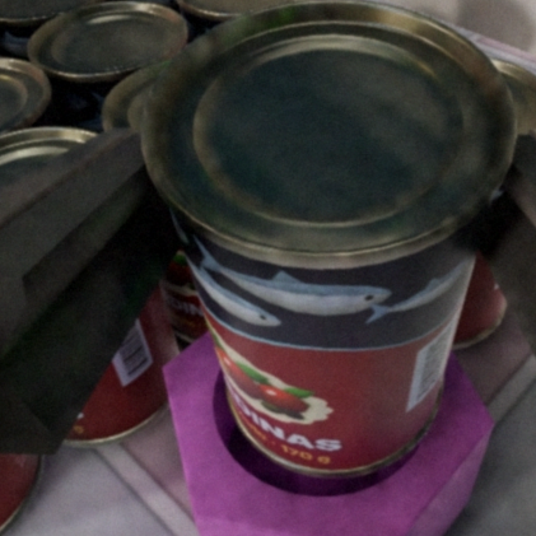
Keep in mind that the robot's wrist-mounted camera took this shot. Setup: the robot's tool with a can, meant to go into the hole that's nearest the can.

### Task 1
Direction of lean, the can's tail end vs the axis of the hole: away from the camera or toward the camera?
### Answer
toward
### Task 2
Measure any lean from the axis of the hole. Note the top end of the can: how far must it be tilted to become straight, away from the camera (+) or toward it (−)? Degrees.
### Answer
10°
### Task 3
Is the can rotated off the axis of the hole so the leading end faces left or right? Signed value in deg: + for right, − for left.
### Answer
1
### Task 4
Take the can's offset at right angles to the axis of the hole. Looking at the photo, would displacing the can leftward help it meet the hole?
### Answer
Yes
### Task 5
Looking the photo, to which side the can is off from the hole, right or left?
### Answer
Right
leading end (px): [333, 371]
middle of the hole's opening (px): [322, 392]
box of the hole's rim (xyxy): [213, 309, 431, 496]
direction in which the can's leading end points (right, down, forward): [0.03, 0.58, 0.82]
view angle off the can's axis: 26°
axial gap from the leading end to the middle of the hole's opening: 0.94 cm
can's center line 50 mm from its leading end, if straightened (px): [335, 225]
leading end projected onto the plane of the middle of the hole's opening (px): [333, 392]
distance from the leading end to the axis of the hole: 0.30 cm
